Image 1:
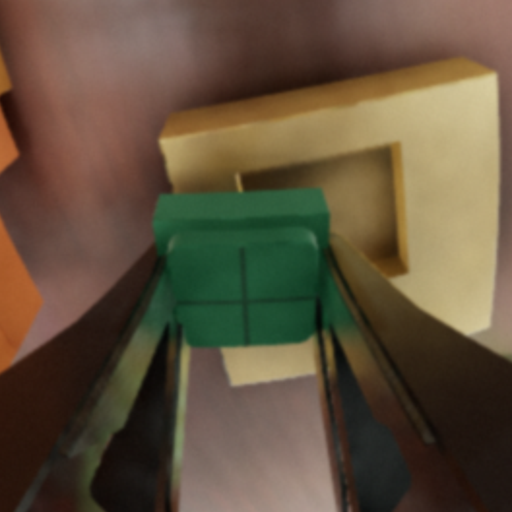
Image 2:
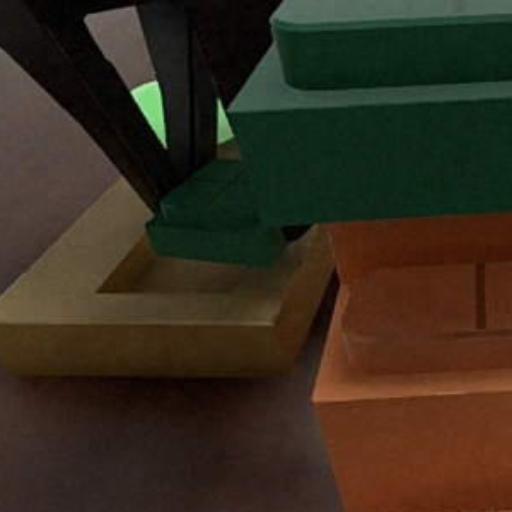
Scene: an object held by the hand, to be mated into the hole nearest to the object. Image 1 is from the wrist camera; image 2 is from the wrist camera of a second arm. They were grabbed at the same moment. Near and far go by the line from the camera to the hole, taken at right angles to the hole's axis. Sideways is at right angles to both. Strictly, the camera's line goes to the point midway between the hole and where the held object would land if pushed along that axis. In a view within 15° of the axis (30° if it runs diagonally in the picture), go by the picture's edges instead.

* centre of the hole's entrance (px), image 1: [329, 229]
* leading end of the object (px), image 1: [243, 256]
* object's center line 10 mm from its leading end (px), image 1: [244, 287]
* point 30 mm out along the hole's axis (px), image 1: [357, 313]
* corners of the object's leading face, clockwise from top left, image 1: [159, 193], [321, 186], [316, 305], [176, 311]
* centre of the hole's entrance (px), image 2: [192, 250]
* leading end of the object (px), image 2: [244, 228]
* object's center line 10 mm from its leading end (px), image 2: [235, 196]
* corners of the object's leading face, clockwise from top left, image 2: [154, 256], [223, 195], [323, 204], [268, 268]
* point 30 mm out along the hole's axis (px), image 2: [158, 158]
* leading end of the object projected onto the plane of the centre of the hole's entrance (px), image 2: [254, 260]
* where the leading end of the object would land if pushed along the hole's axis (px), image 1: [243, 229]
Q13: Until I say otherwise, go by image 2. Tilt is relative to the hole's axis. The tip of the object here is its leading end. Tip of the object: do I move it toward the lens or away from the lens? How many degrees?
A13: Away from the lens, 3°
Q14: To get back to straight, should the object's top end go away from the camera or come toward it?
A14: Toward
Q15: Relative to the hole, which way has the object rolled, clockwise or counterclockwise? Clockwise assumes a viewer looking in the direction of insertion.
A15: clockwise
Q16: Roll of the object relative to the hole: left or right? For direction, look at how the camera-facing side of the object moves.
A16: left
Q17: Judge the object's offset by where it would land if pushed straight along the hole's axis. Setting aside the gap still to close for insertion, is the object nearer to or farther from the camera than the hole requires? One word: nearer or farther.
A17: nearer
